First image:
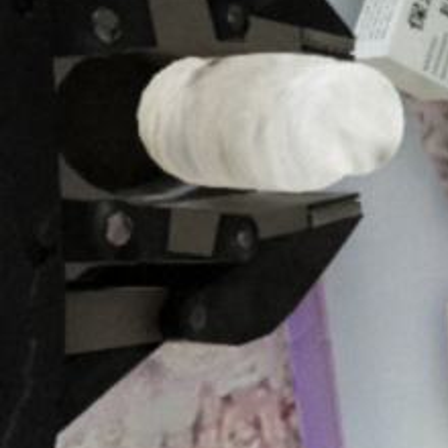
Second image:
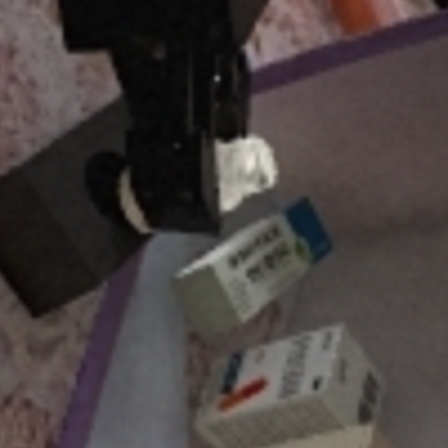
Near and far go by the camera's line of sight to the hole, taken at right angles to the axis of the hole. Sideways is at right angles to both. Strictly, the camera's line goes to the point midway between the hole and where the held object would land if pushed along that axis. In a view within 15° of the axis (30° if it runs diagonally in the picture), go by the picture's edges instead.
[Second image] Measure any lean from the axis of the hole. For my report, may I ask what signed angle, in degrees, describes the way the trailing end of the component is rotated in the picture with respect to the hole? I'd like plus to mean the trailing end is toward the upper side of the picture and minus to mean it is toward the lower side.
-7°

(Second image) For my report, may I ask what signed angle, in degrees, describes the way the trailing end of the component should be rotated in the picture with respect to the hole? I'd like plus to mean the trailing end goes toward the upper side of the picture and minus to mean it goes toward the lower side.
+7°

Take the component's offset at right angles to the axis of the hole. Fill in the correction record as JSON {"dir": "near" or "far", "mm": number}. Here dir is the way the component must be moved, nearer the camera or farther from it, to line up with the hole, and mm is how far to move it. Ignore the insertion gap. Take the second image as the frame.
{"dir": "near", "mm": 4}

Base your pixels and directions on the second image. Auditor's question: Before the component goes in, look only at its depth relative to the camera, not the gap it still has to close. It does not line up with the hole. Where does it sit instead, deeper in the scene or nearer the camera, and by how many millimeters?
Deeper in the scene, 4 mm

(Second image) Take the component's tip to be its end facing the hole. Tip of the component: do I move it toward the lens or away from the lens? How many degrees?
Away from the lens, 4°

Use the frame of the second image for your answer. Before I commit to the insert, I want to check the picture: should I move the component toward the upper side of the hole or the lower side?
Move it toward the upper side in the picture.

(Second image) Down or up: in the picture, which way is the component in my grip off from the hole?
down

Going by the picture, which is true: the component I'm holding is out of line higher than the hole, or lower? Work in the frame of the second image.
lower
